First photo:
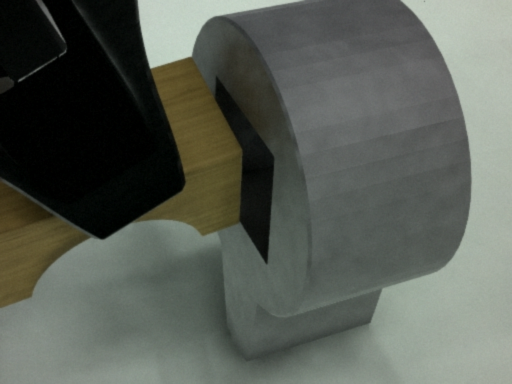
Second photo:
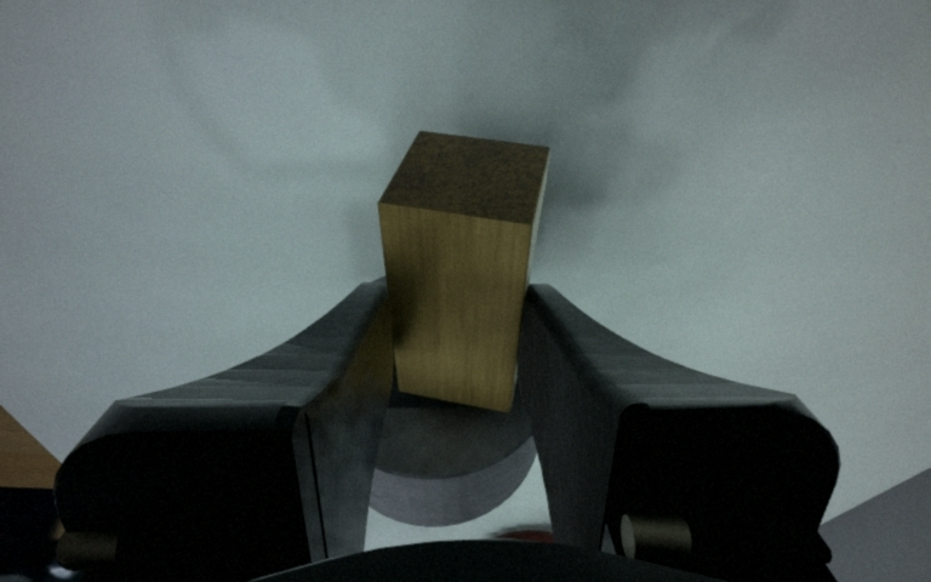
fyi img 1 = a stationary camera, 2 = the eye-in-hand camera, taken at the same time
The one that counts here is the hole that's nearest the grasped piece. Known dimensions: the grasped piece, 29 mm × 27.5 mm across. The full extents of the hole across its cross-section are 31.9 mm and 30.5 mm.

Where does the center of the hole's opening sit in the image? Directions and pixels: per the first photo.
[241, 169]

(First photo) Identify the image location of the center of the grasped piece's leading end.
[216, 141]

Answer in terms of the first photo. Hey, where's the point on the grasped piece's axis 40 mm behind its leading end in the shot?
[43, 197]

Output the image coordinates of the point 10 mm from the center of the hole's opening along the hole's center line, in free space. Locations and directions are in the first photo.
[199, 179]

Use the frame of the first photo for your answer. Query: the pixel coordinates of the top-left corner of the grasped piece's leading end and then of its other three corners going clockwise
[190, 54], [243, 152], [240, 224], [193, 132]

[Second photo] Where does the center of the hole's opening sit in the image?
[433, 357]

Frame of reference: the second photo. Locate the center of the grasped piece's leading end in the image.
[465, 359]

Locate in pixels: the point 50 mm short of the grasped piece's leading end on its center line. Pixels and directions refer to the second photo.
[468, 207]

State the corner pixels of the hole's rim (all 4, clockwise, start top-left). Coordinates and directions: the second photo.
[379, 313], [489, 312], [494, 407], [370, 408]

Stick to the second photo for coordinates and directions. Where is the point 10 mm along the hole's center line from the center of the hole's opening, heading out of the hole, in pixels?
[433, 336]

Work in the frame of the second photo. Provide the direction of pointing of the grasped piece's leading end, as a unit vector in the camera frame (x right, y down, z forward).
[-0.01, 0.72, 0.70]

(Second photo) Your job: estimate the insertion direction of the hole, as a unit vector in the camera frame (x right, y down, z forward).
[-0.02, 0.63, 0.77]

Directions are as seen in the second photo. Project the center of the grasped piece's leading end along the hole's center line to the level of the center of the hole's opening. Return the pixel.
[465, 365]

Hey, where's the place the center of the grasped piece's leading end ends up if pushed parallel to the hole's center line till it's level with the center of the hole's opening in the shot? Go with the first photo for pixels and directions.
[227, 138]

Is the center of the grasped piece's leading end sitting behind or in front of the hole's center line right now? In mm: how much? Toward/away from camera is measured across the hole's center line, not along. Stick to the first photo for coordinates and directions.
Behind, 4.8 mm

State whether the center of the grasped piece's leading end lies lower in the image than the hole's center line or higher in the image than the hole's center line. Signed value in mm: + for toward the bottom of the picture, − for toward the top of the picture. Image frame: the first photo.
-7.5

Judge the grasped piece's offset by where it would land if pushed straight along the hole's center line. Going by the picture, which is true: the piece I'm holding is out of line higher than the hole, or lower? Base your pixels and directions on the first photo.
higher

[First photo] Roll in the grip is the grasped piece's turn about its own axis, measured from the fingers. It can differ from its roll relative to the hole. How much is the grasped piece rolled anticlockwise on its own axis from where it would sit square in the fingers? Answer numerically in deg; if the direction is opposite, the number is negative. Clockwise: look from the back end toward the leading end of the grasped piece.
-14

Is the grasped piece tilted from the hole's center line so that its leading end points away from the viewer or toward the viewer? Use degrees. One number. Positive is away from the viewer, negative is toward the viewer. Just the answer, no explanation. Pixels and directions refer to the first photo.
-4

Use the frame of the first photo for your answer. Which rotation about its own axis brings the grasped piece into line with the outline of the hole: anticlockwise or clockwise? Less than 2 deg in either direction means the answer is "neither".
Anticlockwise

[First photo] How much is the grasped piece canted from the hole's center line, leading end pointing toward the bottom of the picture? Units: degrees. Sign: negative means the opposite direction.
-5

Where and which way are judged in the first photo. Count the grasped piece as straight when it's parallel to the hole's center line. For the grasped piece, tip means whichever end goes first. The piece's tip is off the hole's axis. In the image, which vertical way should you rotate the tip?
Down

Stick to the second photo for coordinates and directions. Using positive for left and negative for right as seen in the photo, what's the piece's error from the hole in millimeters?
-8.5 mm

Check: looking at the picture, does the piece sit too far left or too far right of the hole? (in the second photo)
Too far right
